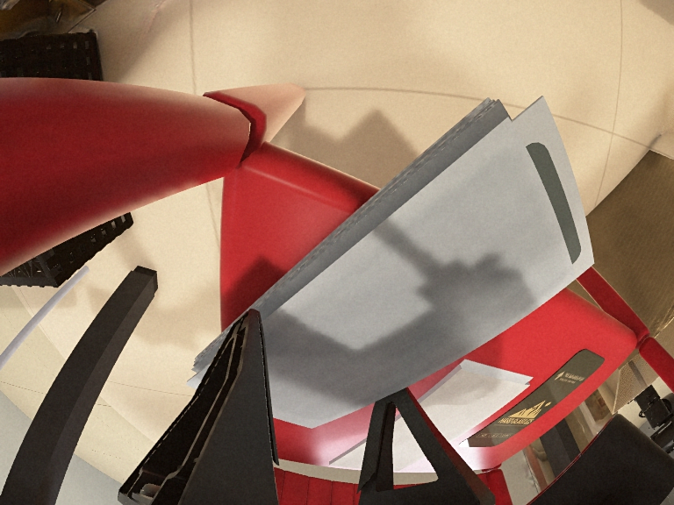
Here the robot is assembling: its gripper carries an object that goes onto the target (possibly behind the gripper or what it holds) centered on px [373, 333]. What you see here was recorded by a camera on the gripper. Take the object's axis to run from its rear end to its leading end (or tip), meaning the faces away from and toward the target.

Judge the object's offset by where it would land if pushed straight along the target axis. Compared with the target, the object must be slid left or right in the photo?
Left
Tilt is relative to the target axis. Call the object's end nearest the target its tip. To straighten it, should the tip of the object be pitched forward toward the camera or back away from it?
The tip should be pitched back away from the camera.
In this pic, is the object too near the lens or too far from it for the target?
Too near
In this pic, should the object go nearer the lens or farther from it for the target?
Farther
